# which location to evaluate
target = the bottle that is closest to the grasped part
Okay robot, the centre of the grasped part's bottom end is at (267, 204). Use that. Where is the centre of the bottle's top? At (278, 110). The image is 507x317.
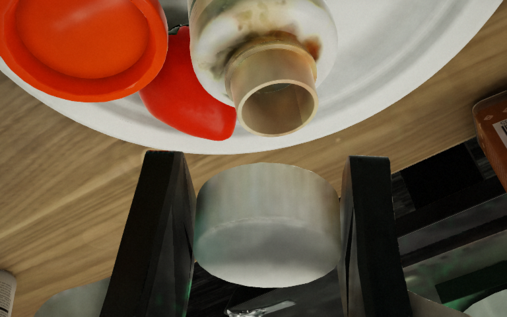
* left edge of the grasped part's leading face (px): (199, 208)
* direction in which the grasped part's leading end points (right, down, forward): [0.04, -0.78, 0.62]
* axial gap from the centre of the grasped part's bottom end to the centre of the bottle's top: 36 mm
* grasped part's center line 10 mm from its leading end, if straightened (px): (276, 251)
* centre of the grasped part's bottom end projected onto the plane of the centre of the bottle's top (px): (243, 78)
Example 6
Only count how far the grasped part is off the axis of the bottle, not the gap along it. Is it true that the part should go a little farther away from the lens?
Yes
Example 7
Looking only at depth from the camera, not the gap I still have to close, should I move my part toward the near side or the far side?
Toward the far side.
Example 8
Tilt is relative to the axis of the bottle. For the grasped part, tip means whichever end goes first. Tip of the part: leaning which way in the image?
Right
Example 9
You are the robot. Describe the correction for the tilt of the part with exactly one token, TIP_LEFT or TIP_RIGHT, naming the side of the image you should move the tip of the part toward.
TIP_LEFT
